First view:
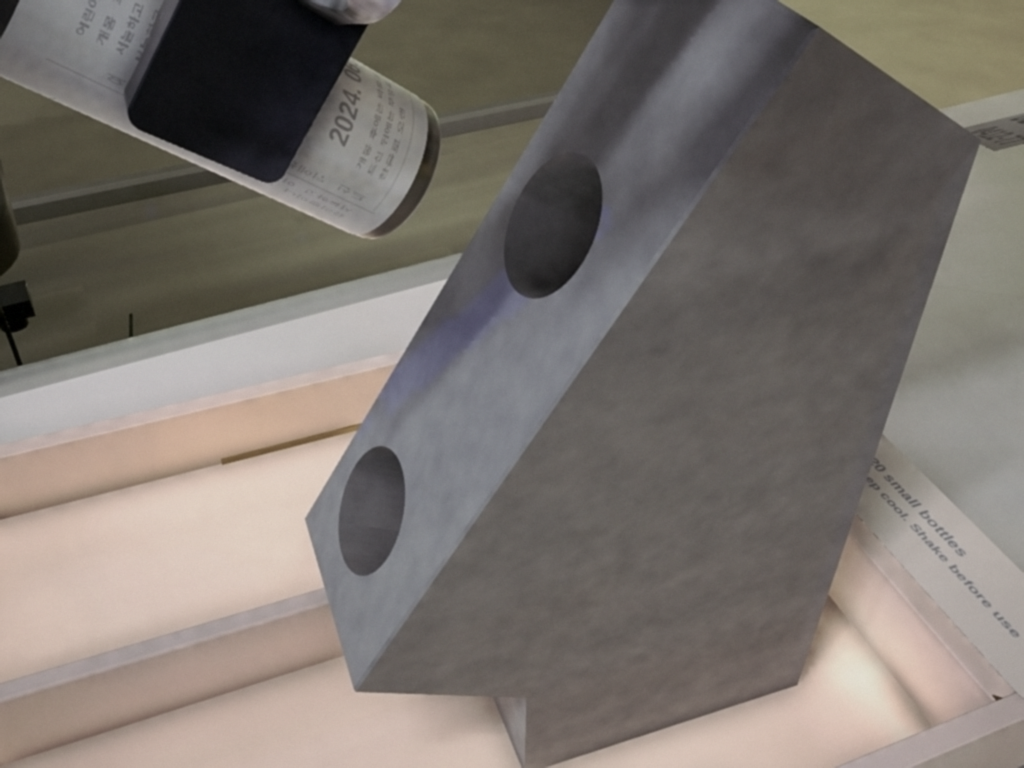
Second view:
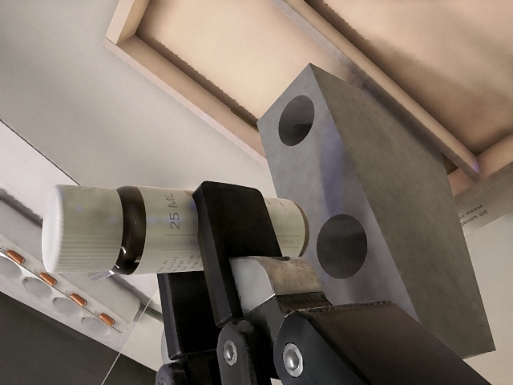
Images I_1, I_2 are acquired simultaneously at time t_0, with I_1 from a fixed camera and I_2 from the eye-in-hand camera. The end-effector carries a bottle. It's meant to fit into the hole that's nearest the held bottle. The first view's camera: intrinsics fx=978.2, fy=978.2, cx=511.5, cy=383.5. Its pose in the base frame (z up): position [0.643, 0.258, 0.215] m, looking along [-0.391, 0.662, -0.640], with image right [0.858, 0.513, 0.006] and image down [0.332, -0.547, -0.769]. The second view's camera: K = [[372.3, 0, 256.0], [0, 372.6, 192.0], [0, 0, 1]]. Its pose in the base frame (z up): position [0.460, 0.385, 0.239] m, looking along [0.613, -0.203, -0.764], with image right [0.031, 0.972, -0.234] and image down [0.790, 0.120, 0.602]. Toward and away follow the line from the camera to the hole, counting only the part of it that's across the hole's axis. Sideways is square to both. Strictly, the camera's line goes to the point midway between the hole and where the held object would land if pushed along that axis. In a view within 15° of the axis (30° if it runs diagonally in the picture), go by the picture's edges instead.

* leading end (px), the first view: [399, 173]
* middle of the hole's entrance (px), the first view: [550, 225]
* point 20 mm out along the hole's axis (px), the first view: [457, 187]
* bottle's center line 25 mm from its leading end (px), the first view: [261, 102]
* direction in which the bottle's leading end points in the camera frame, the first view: [0.72, 0.28, 0.63]
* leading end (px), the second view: [288, 232]
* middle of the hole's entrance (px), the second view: [340, 245]
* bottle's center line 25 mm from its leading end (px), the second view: [232, 231]
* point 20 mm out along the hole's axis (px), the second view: [305, 241]
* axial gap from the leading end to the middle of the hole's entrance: 29.6 mm
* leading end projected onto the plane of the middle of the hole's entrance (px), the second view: [341, 239]
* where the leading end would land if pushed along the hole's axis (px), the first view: [541, 229]
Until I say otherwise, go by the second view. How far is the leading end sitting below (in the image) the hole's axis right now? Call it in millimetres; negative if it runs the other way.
-2.6
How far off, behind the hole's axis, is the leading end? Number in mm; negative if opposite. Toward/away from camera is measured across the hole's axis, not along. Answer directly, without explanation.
-0.4
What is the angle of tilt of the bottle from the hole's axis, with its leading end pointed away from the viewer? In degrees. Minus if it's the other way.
2
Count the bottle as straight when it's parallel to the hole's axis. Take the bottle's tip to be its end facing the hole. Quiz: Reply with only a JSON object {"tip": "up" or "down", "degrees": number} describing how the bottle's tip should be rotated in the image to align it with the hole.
{"tip": "down", "degrees": 5}
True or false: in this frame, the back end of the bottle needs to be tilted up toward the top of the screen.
True
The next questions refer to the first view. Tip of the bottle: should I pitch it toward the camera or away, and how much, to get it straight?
Toward, 3°
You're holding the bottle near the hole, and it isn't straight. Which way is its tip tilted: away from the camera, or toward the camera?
away
